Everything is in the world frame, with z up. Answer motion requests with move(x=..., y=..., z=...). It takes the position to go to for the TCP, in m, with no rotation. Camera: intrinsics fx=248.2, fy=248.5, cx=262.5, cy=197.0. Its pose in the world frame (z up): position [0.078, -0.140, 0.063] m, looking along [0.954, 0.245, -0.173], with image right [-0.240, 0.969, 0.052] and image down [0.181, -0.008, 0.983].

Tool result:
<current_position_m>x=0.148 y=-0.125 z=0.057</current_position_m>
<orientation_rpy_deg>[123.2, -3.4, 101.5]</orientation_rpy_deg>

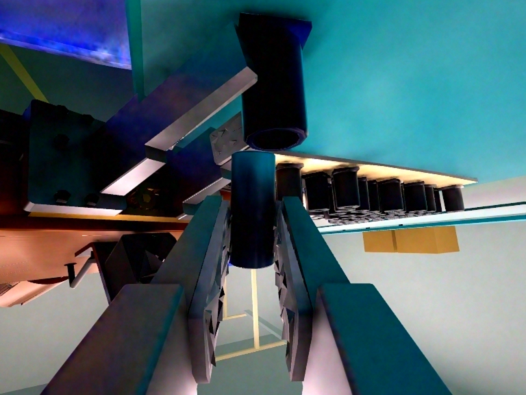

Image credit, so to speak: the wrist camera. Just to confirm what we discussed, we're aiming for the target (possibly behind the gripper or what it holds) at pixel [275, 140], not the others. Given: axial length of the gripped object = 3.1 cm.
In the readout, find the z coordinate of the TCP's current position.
0.057
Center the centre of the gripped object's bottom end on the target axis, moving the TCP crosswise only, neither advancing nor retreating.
move(x=0.148, y=-0.118, z=0.057)
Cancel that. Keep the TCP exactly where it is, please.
move(x=0.148, y=-0.125, z=0.057)
